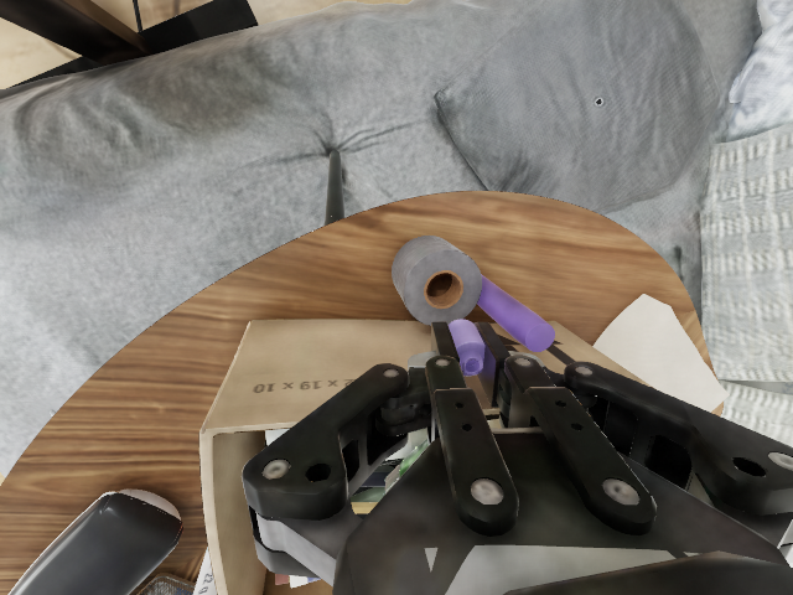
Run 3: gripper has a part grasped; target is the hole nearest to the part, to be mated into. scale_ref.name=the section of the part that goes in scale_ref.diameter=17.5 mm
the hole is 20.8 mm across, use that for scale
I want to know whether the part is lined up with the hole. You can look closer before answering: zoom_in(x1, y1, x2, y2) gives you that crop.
zoom_in(350, 210, 510, 370)
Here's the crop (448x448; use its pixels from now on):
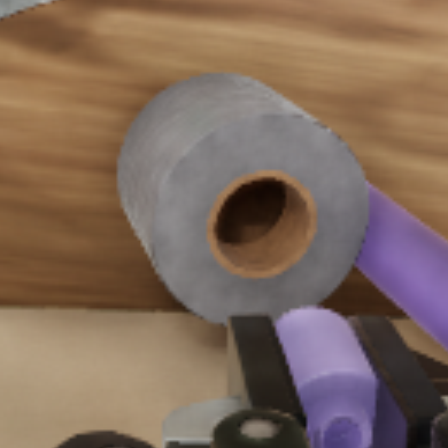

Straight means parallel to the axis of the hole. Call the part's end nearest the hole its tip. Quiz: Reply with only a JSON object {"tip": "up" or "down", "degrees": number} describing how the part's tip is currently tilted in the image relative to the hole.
{"tip": "up", "degrees": 5}

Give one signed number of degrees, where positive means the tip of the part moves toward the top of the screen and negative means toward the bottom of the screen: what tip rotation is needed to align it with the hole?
-5

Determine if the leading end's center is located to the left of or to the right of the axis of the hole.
Left

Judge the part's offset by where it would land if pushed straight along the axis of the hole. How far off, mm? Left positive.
6.1 mm

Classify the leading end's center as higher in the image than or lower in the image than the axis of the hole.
Lower

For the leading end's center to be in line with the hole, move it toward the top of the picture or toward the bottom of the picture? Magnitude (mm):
Up, 4.8 mm

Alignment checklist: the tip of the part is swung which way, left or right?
right

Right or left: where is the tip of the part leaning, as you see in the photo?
right

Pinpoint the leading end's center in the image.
(308, 346)

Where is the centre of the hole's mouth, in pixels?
(262, 225)

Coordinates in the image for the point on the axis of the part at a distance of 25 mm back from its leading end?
(338, 437)

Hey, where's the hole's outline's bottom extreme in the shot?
(260, 271)

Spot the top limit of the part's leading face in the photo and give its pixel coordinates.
(312, 305)

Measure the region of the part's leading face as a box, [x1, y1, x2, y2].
[261, 305, 354, 384]

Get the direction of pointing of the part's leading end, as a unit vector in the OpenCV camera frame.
[-0.02, -0.44, 0.90]

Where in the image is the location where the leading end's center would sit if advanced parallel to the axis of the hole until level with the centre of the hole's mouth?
(233, 248)
